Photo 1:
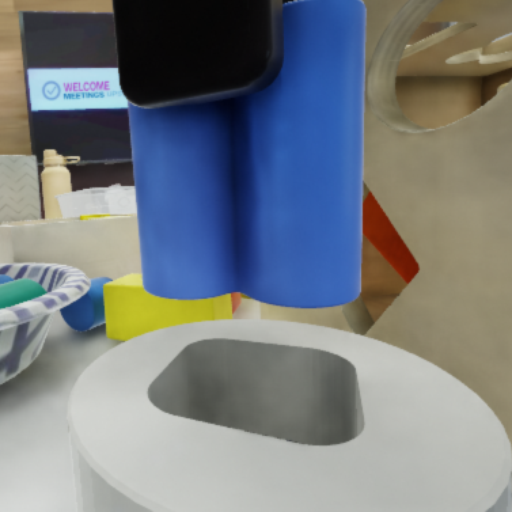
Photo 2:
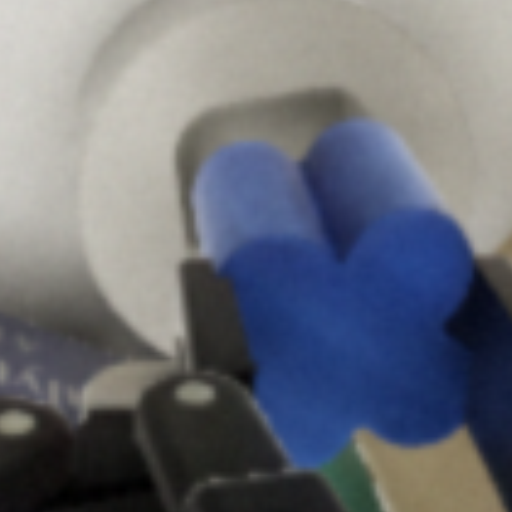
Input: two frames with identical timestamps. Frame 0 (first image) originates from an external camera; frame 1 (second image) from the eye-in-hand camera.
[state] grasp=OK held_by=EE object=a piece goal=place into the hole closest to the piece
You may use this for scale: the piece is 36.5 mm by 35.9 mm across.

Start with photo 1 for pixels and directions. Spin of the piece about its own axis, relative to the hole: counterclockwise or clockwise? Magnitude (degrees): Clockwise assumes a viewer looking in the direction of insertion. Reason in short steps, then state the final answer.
Across its leading end, its midline runs from (162, 269) to (354, 276)
Matched to the hole, that would run from (164, 268) to (354, 277)
So it's rolled about 3° counterclockwise
Answer: Counterclockwise, 3°
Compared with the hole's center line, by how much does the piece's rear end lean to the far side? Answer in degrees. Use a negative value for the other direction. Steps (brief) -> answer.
If it were straight, the piece would be seen about 79° from end-on
It's seen about 74° from end-on
Its rear end leans 79 - 74 = 5° to the near side, so its leading end points to the far side
Answer: -5
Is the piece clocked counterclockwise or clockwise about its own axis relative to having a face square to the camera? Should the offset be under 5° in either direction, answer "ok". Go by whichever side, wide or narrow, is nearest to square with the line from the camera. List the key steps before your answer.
Across its leading end, its midline runs from (162, 269) to (354, 276)
Square to the camera, that would run from (158, 273) to (351, 271)
So it's rolled about 9° clockwise
Answer: Clockwise
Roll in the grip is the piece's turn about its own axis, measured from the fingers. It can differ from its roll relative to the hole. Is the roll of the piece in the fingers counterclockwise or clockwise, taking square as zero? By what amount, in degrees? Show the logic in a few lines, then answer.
Across its leading end, its midline runs from (162, 269) to (354, 276)
Square in the fingers, that would run from (170, 265) to (354, 282)
So it's rolled about 11° counterclockwise
Answer: Counterclockwise, 11°
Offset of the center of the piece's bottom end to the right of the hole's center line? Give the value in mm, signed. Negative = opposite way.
-0.1
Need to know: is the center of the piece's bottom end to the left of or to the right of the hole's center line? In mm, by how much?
Left, 0.1 mm
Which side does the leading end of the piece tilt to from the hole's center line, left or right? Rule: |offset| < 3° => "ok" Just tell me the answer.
ok
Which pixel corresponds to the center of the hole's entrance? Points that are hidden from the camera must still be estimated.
(253, 376)
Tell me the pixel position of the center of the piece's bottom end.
(248, 272)
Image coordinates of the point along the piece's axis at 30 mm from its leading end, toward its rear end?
(243, 114)
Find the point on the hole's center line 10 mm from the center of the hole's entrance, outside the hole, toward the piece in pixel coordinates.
(251, 328)
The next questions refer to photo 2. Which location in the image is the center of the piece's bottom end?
(310, 234)
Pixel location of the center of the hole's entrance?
(282, 195)
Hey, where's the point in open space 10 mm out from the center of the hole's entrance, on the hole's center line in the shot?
(293, 214)
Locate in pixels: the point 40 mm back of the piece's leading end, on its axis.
(352, 346)
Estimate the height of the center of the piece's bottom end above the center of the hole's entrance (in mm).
21.1 mm
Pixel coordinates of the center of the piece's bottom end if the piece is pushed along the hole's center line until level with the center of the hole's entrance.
(284, 194)
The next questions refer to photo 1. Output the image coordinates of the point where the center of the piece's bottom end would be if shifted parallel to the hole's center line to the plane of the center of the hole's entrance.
(252, 375)
